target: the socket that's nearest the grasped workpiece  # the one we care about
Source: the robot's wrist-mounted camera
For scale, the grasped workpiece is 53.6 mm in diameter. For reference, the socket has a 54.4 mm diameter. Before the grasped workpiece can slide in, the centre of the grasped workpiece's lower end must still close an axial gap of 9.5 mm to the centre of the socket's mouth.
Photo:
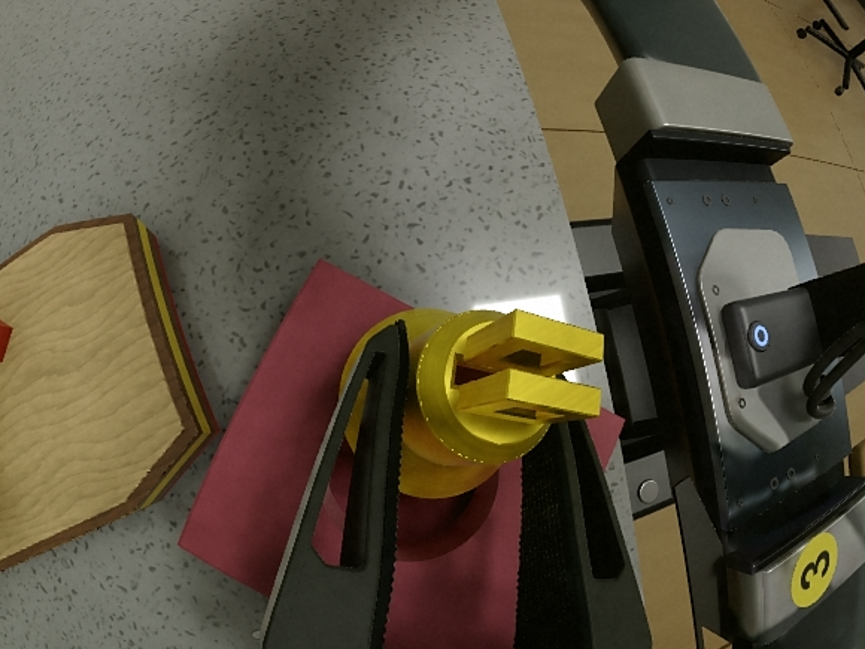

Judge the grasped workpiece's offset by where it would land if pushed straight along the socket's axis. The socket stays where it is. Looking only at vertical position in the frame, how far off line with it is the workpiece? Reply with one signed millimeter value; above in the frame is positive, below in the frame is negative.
+22 mm

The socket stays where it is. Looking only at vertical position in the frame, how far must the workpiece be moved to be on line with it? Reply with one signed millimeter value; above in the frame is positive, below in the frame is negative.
-22 mm

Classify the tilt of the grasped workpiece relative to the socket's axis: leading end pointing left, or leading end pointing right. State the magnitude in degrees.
11° left

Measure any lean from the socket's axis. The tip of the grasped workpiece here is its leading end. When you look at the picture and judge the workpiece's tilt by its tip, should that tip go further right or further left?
The tip should go further right.

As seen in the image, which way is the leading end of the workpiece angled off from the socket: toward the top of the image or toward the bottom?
bottom
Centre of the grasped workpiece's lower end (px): (435, 401)
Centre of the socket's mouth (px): (409, 474)
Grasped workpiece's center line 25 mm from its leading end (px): (471, 391)
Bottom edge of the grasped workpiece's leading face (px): (437, 498)
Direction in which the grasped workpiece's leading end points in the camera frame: [-0.40, 0.23, 0.89]
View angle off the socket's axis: 9°
